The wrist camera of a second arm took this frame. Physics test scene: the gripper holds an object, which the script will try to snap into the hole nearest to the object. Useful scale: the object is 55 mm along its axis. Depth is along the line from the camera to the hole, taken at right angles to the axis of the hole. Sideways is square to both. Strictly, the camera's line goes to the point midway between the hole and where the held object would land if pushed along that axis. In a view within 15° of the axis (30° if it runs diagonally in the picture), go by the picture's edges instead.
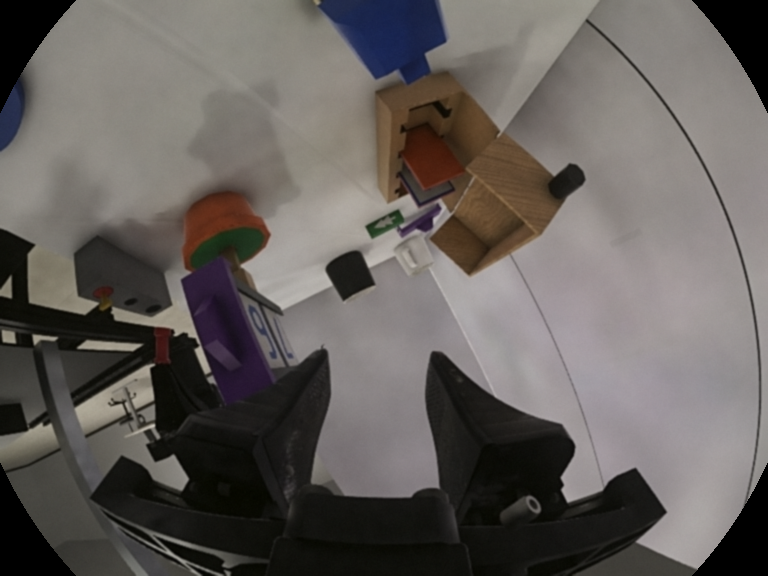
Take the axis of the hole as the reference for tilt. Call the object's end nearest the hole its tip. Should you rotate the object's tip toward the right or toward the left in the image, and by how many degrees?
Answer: Toward the left, 22°

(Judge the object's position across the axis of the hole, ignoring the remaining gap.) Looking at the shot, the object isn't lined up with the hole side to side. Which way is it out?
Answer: Right
